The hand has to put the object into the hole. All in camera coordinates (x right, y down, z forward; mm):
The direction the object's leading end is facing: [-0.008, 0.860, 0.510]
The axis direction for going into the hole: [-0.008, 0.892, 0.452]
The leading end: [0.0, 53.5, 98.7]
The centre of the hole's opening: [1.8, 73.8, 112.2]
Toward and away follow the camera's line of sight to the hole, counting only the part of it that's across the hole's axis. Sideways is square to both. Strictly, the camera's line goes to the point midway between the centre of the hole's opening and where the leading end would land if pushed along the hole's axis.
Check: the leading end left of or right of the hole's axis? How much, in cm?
left, 0.19 cm
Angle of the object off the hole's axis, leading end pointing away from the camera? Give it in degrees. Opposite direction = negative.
3.8
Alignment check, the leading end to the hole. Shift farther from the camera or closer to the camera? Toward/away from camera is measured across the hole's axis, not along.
farther
